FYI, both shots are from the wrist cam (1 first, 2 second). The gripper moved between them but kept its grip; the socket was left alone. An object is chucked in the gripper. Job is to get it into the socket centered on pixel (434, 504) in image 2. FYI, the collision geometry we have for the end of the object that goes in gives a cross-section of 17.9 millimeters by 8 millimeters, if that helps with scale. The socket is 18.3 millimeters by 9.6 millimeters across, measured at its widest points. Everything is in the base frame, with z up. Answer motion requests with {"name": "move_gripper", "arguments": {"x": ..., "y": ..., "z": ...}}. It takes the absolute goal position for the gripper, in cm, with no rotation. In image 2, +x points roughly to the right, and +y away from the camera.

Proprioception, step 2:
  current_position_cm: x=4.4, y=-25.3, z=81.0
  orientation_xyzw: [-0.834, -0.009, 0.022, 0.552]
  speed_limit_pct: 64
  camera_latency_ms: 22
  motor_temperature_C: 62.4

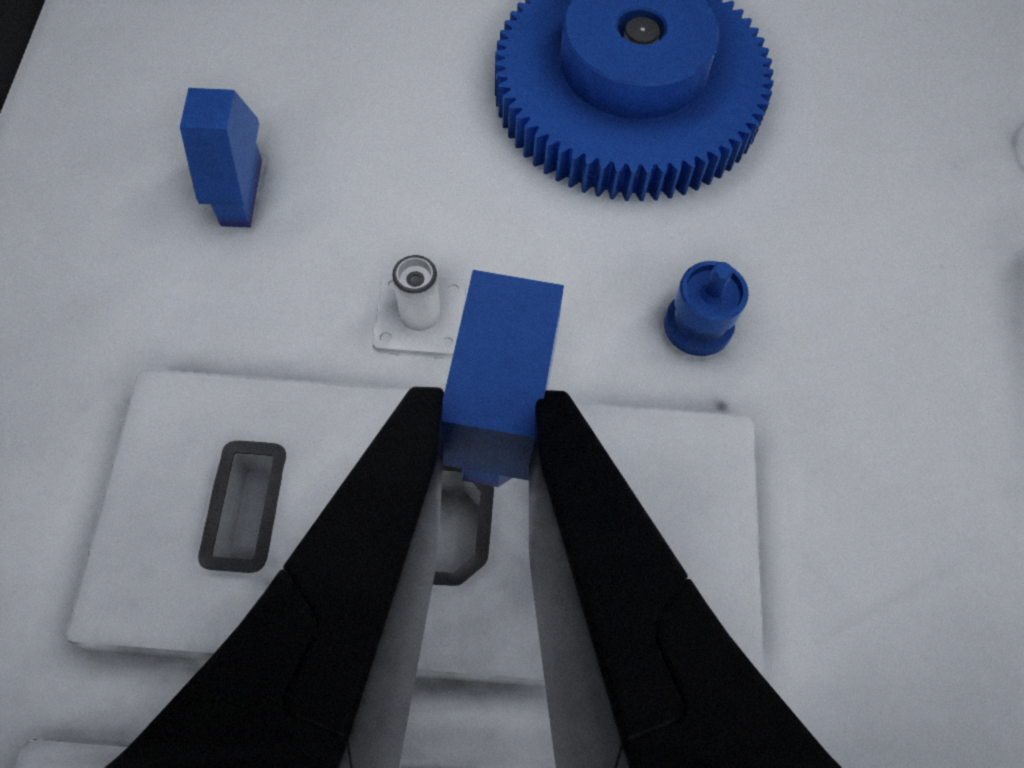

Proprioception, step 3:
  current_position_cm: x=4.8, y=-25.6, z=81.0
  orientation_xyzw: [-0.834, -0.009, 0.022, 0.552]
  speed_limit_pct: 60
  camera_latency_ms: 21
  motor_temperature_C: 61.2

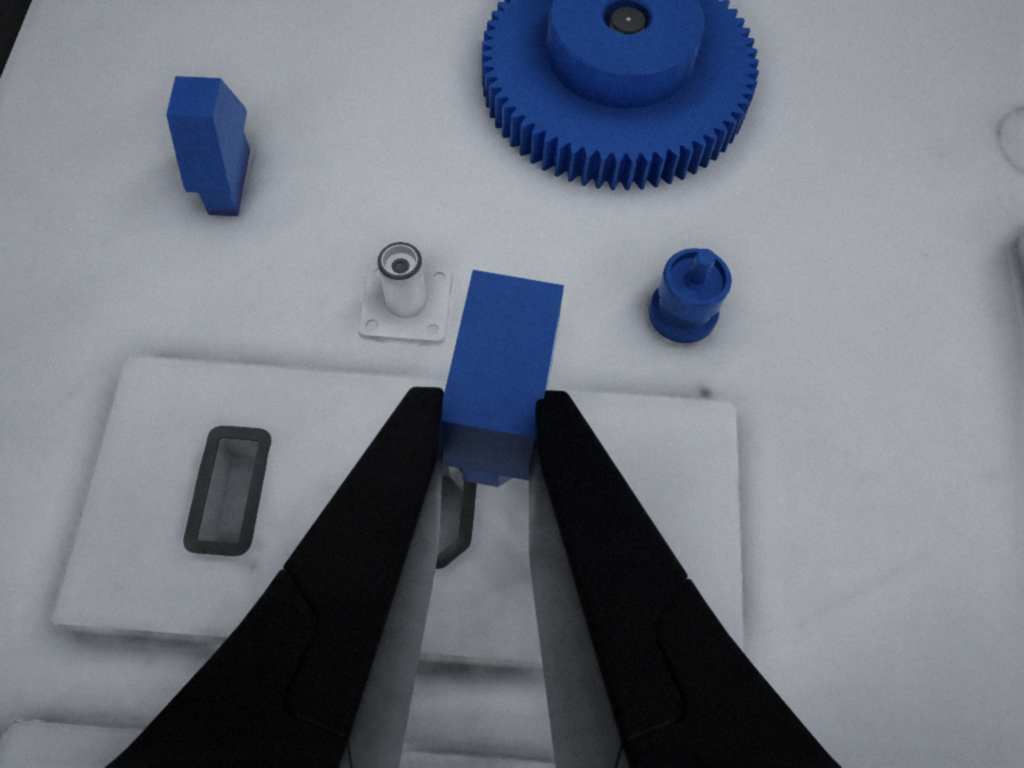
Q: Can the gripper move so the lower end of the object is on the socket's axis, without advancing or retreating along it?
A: {"name": "move_gripper", "arguments": {"x": 3.7, "y": -25.9, "z": 81.0}}
